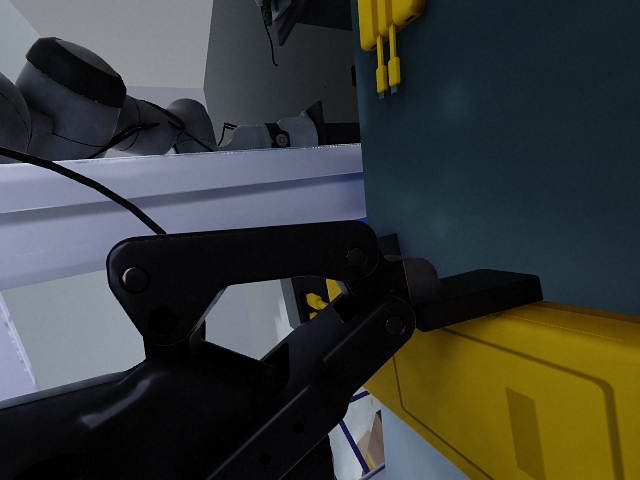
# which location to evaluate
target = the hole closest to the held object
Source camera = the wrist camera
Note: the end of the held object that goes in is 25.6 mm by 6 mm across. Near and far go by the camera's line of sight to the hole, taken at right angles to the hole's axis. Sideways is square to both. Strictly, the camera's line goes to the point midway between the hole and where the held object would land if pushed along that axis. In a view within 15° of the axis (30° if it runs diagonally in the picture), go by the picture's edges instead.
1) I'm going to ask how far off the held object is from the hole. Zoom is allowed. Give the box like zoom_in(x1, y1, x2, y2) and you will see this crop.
zoom_in(260, 240, 360, 340)
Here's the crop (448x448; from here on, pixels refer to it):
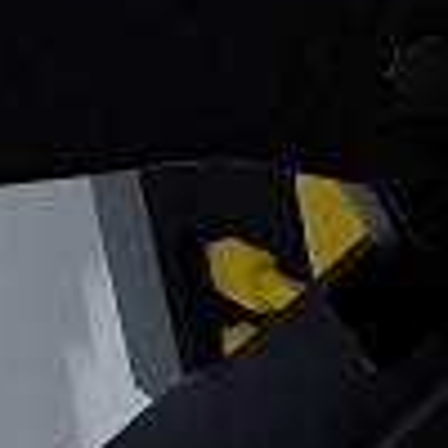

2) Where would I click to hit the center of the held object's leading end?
(217, 299)

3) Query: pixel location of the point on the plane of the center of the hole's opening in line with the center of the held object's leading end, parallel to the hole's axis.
(194, 289)

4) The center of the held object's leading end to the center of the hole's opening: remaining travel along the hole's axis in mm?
12 mm

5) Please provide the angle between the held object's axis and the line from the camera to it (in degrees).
25 deg

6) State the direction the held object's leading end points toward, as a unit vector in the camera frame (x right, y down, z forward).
[-0.42, 0.03, 0.91]

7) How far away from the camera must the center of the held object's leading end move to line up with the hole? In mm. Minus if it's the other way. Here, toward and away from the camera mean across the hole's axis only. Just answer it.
3

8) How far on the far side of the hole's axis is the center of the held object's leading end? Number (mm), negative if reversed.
-3

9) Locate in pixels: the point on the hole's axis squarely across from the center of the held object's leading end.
(230, 308)

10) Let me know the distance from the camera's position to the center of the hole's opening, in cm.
24.0 cm

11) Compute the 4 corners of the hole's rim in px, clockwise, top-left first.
(173, 235), (210, 224), (238, 357), (203, 370)

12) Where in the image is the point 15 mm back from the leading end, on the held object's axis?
(249, 317)

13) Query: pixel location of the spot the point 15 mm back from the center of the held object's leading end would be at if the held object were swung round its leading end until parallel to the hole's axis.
(249, 314)

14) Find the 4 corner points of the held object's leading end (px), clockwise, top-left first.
(200, 243), (212, 239), (234, 356), (222, 360)

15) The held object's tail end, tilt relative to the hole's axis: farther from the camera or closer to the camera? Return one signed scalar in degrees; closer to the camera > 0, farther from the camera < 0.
-1
